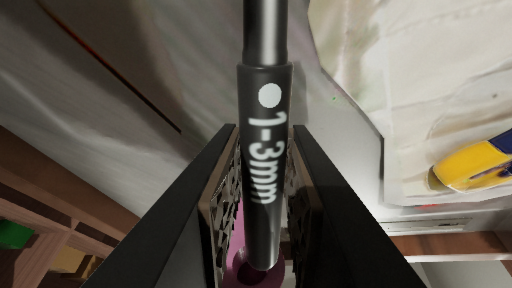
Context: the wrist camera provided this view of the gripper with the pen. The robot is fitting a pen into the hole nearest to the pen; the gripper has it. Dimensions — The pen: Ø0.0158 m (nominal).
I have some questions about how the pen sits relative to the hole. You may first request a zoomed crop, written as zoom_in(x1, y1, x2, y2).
zoom_in(160, 128, 320, 288)
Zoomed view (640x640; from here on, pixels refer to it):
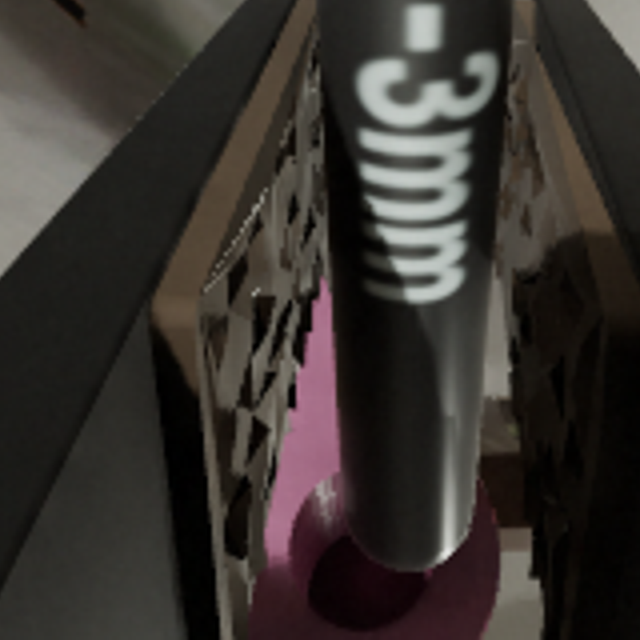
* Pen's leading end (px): (407, 511)
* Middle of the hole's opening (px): (362, 543)
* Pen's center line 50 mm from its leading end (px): (412, 182)
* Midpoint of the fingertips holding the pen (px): (414, 116)
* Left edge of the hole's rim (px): (289, 544)
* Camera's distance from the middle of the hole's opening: 12.6 cm
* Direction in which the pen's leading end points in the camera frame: [0.00, 0.87, 0.50]
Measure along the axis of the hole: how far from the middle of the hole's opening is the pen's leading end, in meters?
Hard to tell from nearly end-on: roughly 0.0050 to 0.0190 m. A side view would help.
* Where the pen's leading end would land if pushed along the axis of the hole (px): (406, 541)
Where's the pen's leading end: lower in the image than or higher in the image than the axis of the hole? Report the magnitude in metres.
Higher, 0.0003 m
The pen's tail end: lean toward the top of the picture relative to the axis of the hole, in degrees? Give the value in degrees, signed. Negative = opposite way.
+16.1
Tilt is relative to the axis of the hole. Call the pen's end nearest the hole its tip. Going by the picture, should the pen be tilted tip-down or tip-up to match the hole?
tip-up
